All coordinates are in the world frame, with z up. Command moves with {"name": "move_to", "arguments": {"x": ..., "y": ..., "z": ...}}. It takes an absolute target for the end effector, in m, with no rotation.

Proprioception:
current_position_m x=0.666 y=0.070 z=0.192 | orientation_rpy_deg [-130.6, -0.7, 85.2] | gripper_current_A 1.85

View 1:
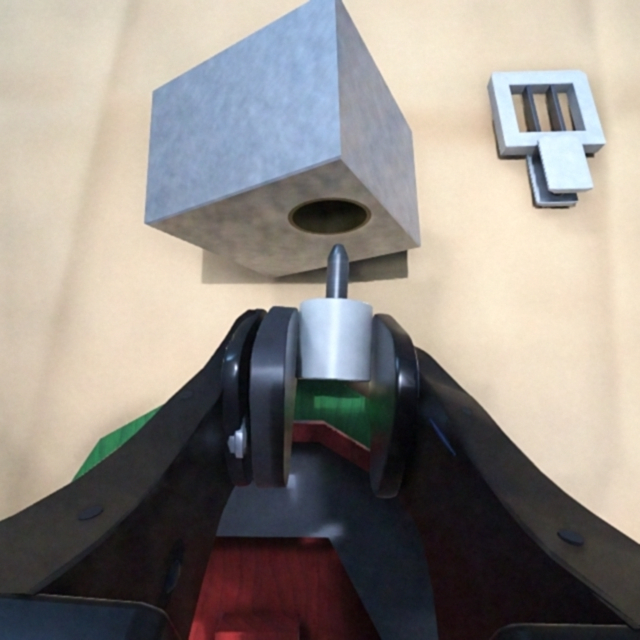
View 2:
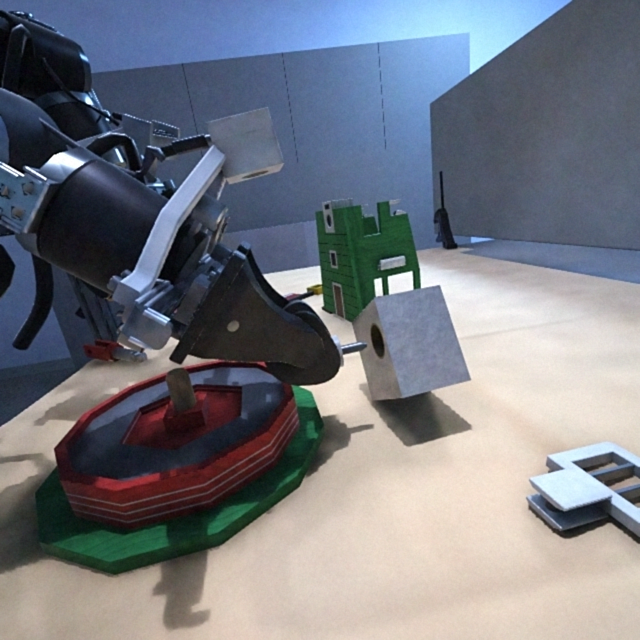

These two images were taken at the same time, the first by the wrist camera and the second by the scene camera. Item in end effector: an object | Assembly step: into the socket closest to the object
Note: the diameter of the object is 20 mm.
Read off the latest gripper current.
1.85 A
